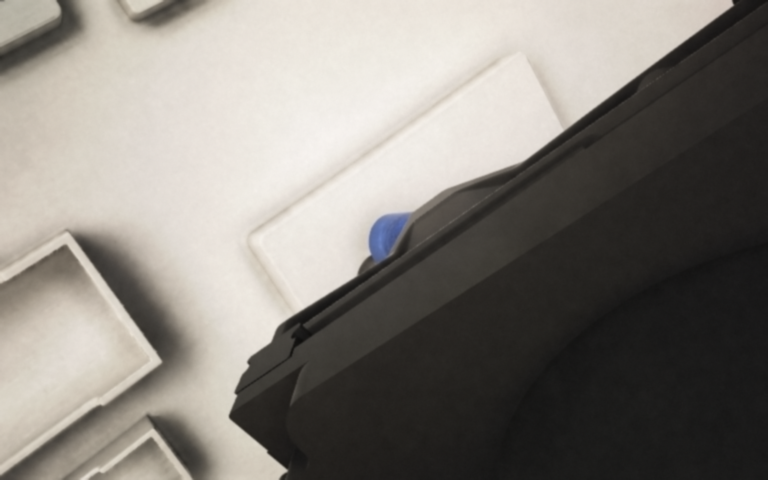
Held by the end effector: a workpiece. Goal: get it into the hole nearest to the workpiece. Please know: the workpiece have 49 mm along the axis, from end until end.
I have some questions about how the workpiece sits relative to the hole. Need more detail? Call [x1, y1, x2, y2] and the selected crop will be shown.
[250, 180, 450, 380]
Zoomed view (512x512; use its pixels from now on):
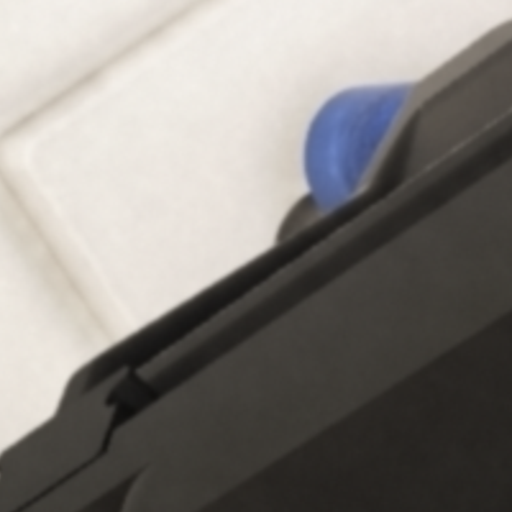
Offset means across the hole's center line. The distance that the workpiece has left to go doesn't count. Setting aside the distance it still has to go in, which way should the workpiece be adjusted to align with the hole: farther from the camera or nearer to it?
Farther
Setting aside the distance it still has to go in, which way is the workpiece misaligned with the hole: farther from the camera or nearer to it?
Nearer
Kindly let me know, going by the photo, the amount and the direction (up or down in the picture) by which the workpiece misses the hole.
Up, 11.0 mm
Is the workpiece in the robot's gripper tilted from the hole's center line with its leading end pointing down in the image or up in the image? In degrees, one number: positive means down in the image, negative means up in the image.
1
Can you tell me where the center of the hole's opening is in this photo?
(341, 256)
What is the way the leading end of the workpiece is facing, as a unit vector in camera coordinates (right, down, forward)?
[-0.42, 0.01, 0.91]
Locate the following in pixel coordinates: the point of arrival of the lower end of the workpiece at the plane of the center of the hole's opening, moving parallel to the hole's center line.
(328, 157)
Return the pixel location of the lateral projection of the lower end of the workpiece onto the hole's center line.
(379, 262)
